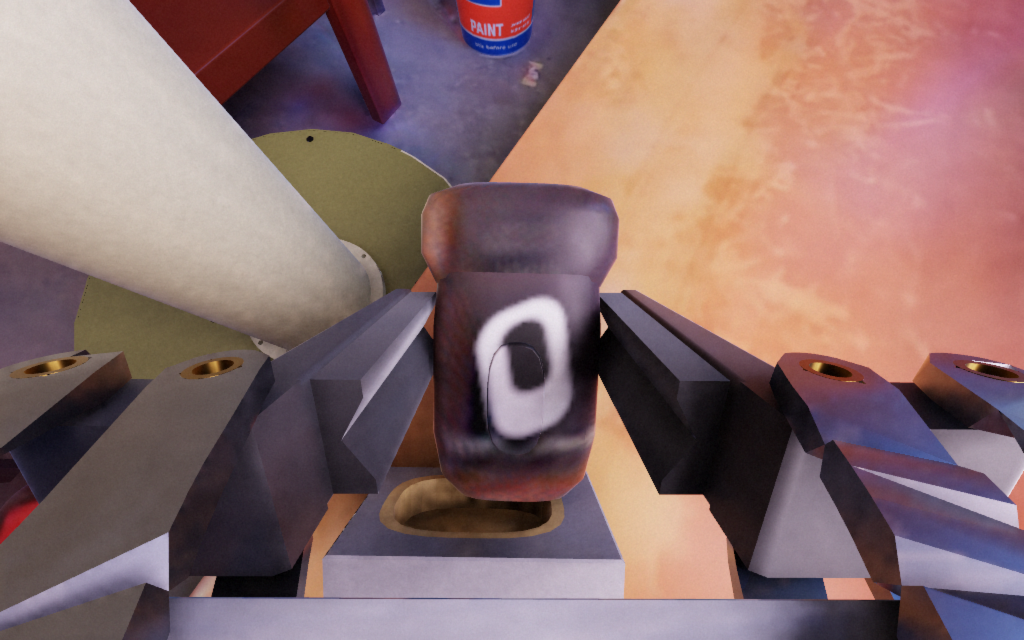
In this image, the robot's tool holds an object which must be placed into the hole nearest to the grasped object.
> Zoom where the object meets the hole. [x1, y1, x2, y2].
[260, 100, 800, 640]
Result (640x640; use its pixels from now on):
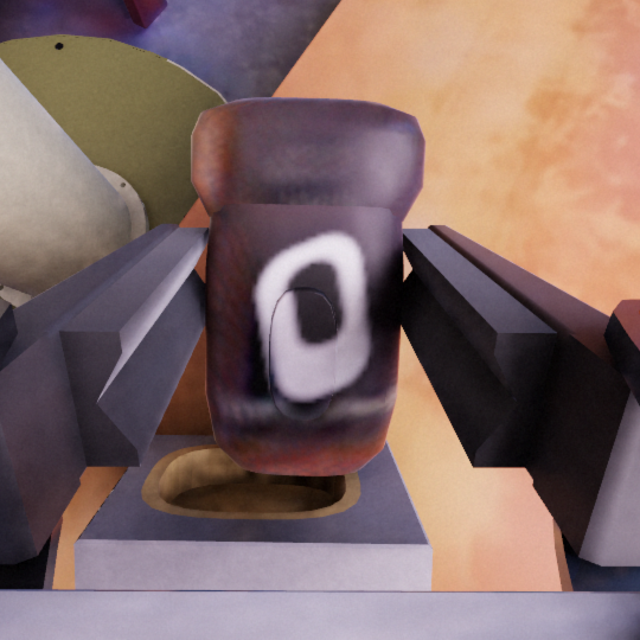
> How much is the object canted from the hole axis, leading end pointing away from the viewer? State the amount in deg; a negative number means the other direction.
1
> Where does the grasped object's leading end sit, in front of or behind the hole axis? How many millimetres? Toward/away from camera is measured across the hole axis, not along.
behind, 6.0 mm
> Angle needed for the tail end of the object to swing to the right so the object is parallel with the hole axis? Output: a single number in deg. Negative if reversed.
0
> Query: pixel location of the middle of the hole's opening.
[253, 476]
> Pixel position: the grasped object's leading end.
[299, 460]
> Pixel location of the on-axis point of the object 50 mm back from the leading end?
[304, 270]
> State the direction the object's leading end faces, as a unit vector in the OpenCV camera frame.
[-0.03, 0.99, 0.10]
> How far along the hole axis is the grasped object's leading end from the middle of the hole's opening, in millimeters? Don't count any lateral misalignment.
0.4 mm
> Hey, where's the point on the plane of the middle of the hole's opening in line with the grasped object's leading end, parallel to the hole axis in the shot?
[299, 461]
